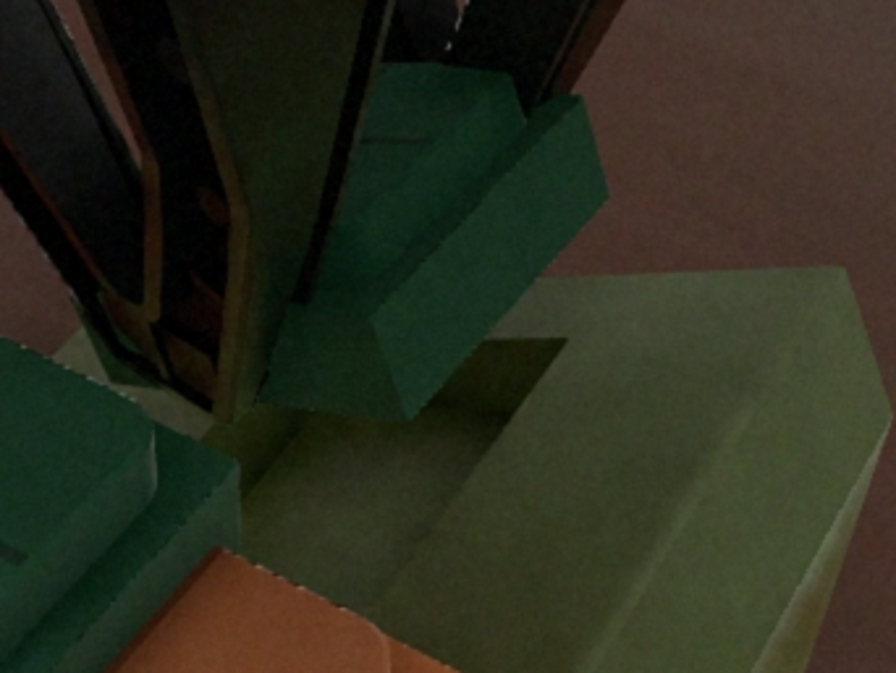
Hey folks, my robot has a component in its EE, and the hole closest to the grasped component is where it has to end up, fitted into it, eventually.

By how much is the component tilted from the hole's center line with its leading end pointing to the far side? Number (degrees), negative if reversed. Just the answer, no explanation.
2.1
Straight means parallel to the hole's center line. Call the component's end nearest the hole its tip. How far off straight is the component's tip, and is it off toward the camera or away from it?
2.1°, away from the camera
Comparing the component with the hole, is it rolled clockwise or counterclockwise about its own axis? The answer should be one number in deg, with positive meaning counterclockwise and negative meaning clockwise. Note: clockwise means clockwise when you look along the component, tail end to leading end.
-1.4
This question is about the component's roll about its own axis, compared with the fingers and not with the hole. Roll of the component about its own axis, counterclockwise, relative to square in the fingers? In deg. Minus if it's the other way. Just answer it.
9.2
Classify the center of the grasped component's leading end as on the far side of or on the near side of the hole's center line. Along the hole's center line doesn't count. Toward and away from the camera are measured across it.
near side
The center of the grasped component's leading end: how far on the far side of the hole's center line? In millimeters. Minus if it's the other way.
-5.4
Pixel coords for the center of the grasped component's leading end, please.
(359, 290)
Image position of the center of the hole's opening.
(322, 458)
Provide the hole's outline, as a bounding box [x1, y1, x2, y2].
[80, 337, 570, 608]
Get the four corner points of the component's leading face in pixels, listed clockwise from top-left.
(108, 383), (320, 186), (612, 196), (408, 423)
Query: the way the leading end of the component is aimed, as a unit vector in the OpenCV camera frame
[0.31, 0.78, 0.55]
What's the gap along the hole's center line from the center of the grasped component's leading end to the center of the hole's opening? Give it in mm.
15.7 mm
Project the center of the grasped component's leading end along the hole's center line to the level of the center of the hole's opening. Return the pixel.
(432, 436)
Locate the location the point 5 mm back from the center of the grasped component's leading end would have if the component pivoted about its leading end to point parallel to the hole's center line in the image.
(334, 240)
